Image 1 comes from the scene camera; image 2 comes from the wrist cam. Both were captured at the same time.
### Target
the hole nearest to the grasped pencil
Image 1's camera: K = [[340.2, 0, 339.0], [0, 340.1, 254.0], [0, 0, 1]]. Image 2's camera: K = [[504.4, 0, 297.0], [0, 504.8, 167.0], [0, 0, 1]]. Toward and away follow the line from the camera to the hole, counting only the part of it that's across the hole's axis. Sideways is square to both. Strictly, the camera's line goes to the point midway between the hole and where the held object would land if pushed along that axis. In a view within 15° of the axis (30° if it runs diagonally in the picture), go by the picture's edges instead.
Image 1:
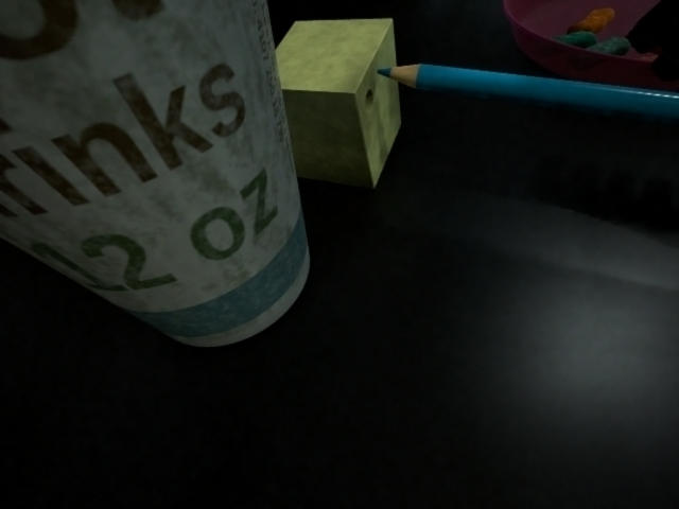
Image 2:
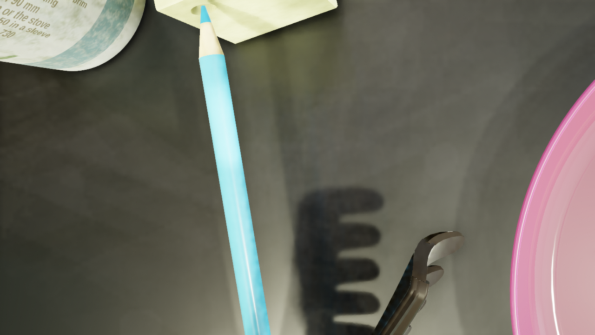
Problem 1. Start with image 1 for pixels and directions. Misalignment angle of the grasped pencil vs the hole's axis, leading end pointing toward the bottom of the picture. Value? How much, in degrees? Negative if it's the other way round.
-4.6
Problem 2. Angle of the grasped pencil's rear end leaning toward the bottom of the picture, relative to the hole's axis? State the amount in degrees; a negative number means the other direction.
4.6
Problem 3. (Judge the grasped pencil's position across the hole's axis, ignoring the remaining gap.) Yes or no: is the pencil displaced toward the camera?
Yes
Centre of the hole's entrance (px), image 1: (369, 101)
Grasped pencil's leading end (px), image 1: (377, 71)
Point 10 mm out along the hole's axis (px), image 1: (396, 102)
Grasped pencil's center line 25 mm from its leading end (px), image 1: (452, 80)
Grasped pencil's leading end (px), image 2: (202, 5)
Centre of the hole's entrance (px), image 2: (203, 9)
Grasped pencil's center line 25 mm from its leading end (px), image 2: (217, 94)
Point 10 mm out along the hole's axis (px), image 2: (210, 42)
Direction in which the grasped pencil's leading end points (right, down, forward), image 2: [-0.16, -0.99, -0.02]
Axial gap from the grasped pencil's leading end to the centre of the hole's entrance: 2.5 mm
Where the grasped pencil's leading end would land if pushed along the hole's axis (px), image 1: (369, 71)
